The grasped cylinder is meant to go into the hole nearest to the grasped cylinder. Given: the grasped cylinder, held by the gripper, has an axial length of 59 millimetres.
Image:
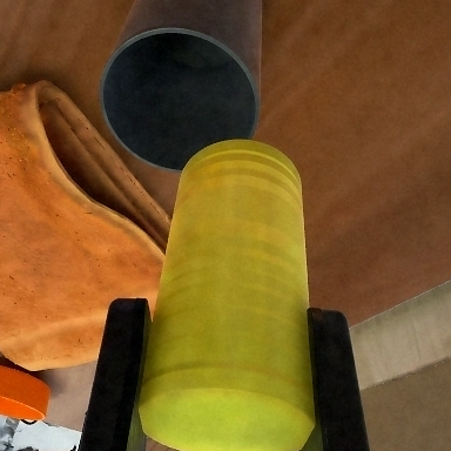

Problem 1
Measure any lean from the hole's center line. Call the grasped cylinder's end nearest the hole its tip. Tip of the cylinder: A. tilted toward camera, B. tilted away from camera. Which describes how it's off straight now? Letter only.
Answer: B
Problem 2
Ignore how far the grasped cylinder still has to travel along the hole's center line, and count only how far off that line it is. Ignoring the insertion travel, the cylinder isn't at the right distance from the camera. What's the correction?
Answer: Bring it closer to the camera.
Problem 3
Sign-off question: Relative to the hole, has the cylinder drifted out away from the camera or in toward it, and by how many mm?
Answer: Out away from the camera, 2.4 mm
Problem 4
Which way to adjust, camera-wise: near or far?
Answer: Near.
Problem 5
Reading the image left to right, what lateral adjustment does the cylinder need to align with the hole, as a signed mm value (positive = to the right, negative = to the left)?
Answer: -18.4 mm
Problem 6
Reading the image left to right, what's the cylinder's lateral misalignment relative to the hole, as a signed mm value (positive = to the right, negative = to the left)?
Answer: +18.4 mm
